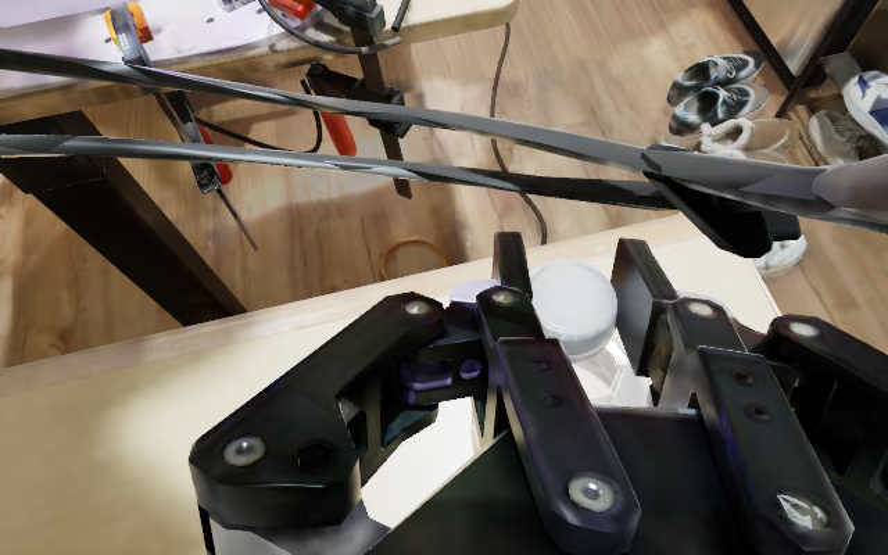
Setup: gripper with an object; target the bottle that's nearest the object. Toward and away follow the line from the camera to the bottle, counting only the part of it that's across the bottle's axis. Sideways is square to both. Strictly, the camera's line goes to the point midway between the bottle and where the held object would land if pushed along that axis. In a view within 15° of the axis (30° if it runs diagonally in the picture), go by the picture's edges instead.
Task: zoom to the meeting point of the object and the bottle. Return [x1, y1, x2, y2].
[440, 230, 690, 480]
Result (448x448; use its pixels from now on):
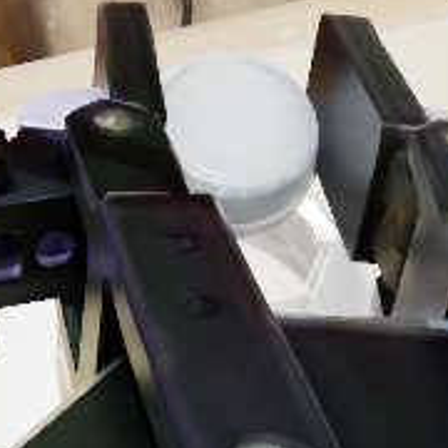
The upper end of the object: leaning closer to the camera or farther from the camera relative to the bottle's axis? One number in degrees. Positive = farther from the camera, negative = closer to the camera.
8
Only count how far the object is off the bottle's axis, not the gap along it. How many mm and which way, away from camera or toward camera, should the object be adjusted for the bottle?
9.9 mm toward the camera.
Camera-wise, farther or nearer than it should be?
Farther
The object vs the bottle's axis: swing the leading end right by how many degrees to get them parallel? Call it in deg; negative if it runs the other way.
1
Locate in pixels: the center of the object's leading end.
(219, 155)
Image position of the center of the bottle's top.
(252, 239)
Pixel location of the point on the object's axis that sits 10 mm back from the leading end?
(230, 122)
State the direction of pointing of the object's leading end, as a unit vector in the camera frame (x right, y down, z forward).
[-0.01, 0.56, 0.83]
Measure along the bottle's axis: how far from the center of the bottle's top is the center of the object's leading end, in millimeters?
4.2 mm
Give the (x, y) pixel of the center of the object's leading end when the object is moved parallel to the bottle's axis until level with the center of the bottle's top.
(216, 165)
